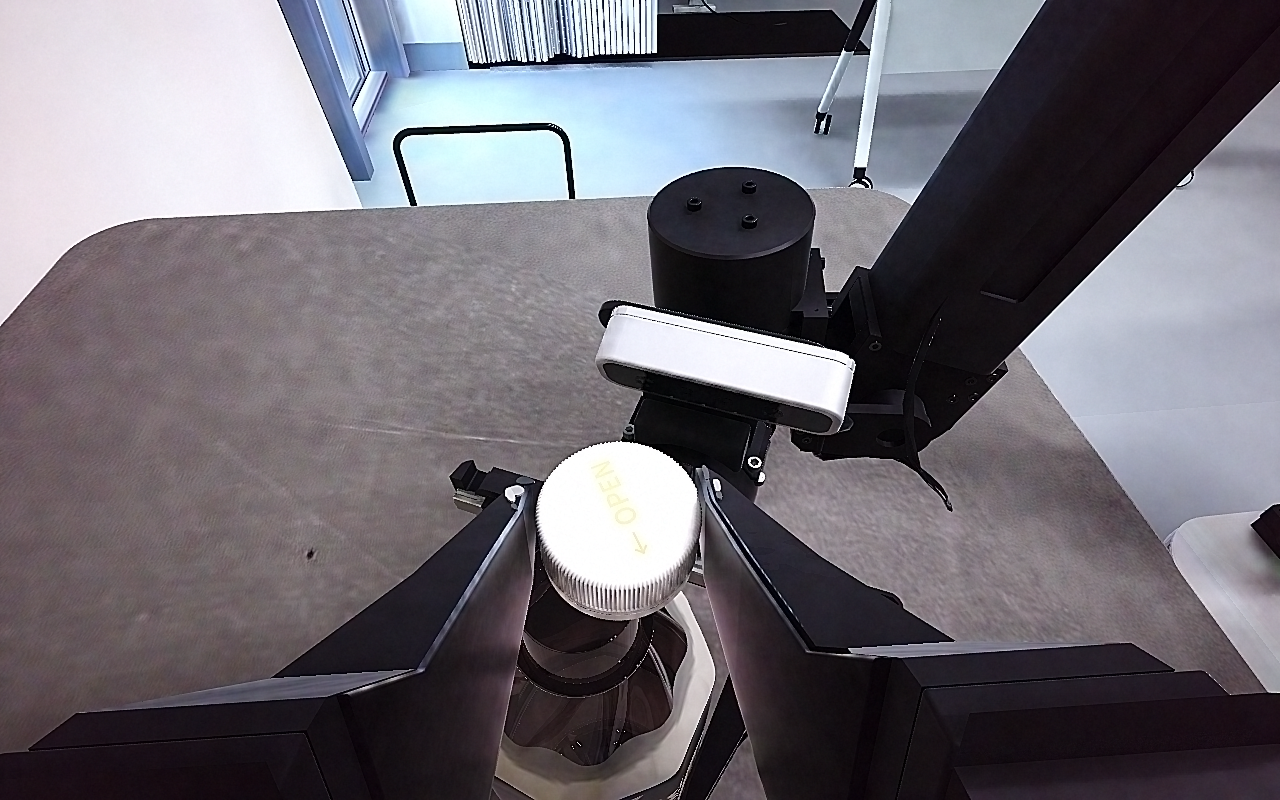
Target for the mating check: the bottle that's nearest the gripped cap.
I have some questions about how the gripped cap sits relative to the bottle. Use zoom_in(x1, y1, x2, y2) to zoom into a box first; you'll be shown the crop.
zoom_in(500, 370, 880, 750)
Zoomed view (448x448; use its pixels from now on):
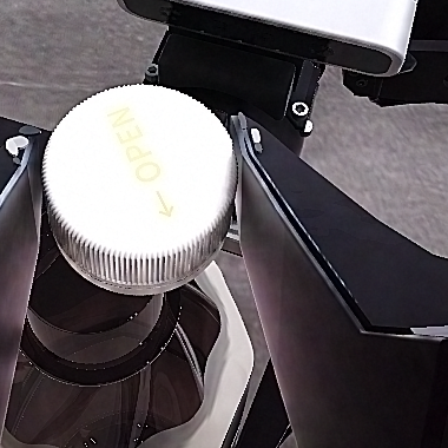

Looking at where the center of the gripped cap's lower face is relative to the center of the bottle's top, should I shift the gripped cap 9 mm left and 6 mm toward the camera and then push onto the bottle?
Not yet. Swing the gripped cap's top 3° away from the camera, pivoting on its leading end. Then make that move, and guide it straight on.

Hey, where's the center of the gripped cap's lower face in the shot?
(140, 206)

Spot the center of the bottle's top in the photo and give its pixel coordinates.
(89, 259)

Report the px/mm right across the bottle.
6.1

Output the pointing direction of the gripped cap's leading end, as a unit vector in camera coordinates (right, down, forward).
[-0.02, 0.63, 0.78]

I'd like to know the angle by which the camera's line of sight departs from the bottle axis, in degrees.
26°

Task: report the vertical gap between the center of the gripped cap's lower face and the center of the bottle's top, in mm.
5 mm

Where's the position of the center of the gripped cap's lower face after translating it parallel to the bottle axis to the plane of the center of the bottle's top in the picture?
(141, 221)
